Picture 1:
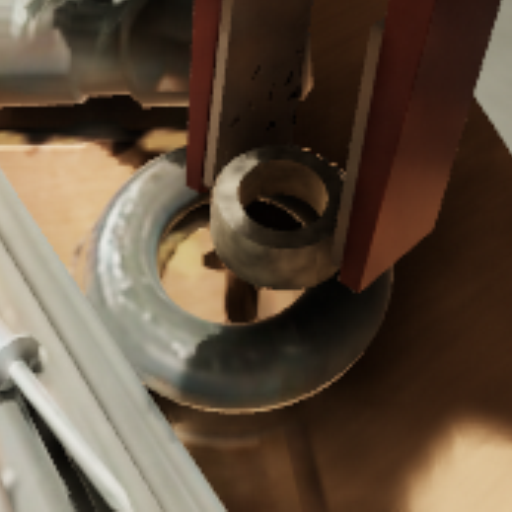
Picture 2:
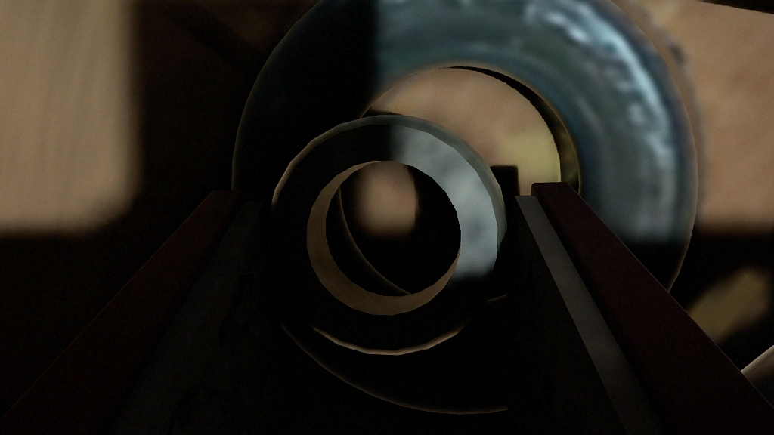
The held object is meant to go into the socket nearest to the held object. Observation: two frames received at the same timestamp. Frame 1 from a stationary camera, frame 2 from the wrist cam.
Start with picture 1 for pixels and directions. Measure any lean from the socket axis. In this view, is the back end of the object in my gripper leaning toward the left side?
No
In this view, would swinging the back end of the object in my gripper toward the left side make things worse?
No
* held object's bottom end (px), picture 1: (280, 227)
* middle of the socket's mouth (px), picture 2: (459, 186)
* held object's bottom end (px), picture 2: (393, 228)
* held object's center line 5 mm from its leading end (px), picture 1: (281, 207)
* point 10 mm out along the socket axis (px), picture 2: (461, 186)
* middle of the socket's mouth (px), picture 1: (233, 237)
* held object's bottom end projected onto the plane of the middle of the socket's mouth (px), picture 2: (395, 226)
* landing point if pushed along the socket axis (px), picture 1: (281, 242)
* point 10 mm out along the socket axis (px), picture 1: (229, 197)
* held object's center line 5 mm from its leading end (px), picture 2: (387, 234)
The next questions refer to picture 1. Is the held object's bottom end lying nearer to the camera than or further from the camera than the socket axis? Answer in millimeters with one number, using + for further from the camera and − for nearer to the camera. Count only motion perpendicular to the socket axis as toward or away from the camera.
-1.6
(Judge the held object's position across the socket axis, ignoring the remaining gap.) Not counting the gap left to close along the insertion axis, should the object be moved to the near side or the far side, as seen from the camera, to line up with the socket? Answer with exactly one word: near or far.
far
